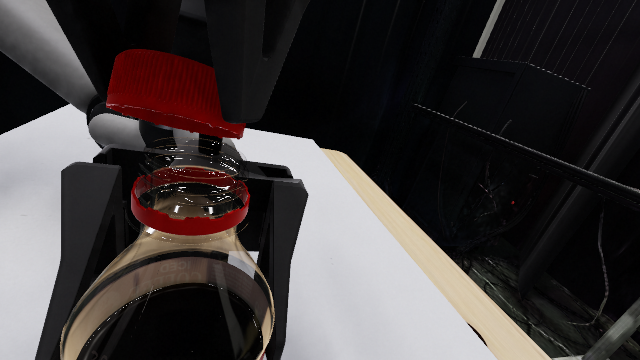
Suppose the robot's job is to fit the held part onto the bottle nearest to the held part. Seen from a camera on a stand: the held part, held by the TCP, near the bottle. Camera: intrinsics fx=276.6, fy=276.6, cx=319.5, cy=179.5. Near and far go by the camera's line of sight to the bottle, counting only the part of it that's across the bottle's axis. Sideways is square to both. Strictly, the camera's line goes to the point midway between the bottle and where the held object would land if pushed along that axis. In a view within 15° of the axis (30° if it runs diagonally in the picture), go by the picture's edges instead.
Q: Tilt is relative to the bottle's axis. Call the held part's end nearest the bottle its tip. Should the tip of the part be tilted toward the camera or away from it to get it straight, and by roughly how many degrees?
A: Away from the camera, 23°
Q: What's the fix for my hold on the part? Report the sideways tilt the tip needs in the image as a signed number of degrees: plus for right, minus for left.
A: 5°
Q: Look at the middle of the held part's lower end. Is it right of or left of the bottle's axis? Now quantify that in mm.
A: Left, 4.7 mm
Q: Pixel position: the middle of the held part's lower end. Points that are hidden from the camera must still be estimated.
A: (180, 125)
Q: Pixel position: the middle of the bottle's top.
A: (199, 152)
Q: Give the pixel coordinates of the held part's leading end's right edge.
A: (241, 139)
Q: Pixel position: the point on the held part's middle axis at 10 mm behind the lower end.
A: (188, 86)
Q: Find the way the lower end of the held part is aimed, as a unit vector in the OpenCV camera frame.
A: [-0.18, 0.98, -0.01]
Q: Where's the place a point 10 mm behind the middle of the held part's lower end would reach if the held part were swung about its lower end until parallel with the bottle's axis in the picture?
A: (183, 84)
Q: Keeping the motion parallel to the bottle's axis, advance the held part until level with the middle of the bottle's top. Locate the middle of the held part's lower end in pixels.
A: (179, 151)
